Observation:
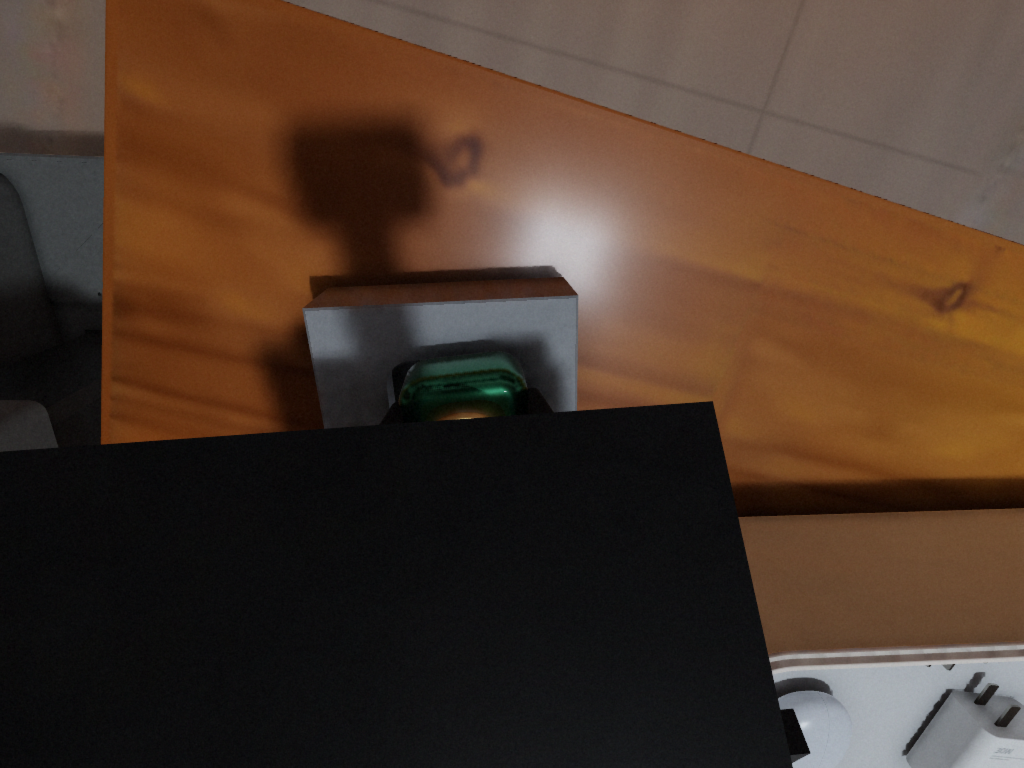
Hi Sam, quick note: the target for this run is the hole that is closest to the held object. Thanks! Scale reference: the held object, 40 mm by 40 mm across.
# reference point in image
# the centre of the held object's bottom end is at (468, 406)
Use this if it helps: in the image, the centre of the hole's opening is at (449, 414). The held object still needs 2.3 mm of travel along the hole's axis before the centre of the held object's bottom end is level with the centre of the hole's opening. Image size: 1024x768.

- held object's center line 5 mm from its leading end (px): (468, 412)
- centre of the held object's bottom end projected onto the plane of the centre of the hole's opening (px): (468, 403)
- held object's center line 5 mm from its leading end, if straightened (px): (468, 412)
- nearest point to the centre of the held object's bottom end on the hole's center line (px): (449, 417)
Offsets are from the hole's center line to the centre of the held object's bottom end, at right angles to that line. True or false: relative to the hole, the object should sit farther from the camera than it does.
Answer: True
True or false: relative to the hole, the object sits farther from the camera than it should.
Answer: False
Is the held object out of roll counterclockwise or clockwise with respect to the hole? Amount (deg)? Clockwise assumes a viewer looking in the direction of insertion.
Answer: counterclockwise, 4 degrees
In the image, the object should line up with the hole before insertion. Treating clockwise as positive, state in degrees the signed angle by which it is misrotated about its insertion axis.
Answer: -4°
